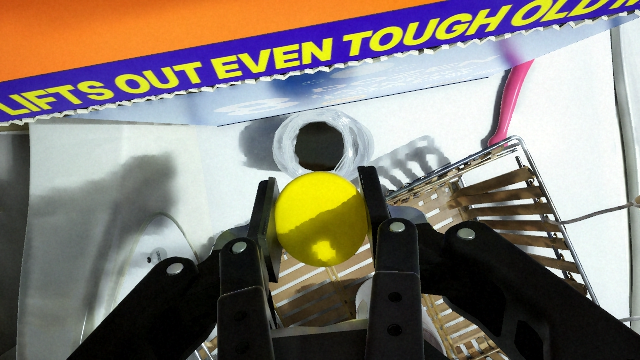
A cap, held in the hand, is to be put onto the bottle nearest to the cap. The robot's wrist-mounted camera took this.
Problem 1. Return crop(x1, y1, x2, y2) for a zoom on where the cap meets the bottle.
crop(160, 50, 470, 360)
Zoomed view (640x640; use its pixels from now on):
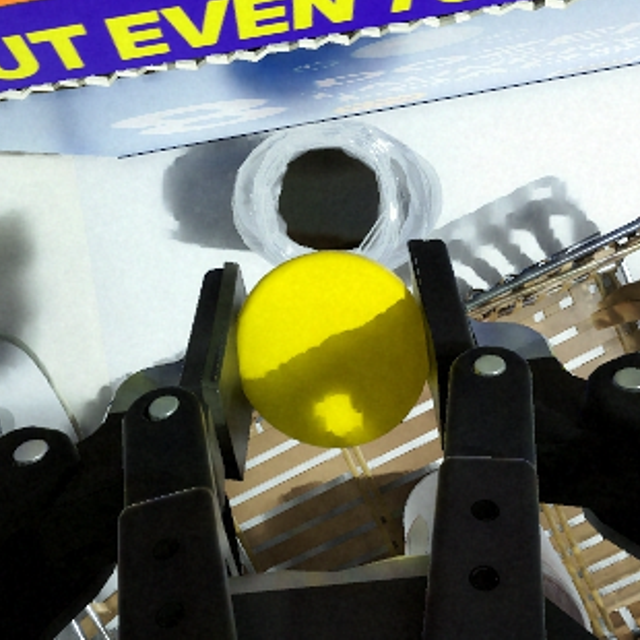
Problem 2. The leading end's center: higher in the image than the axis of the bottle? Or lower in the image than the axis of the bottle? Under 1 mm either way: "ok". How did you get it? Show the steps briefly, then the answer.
Leading end at (335, 341), bottle at (324, 201)
Gap along the axis ≈ 29.0 mm
Pushed straight on, it lands at (339, 316)
Its miss has a component of 115.0 px down in the image
Scale that way ≈ 4.39 px/mm
Offset = 115.0 / 4.39 = 26.2 mm
Answer: Lower
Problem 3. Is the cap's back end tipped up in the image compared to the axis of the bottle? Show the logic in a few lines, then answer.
Leading end at (335, 341)
10 mm back along its center line: (332, 346)
If it were straight, that would be at (333, 352)
The difference has a component of 6.0 px up in the image
At about 5.42 px/mm, that's 6.0 / 5.42 = 1.1 mm
Its back end leans asin(1.1 / 10) = 6° that way, so its leading end points down in the image
Answer: Yes
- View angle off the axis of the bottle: 3°
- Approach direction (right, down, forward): [0.04, -0.11, 0.99]
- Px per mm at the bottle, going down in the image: 4.5
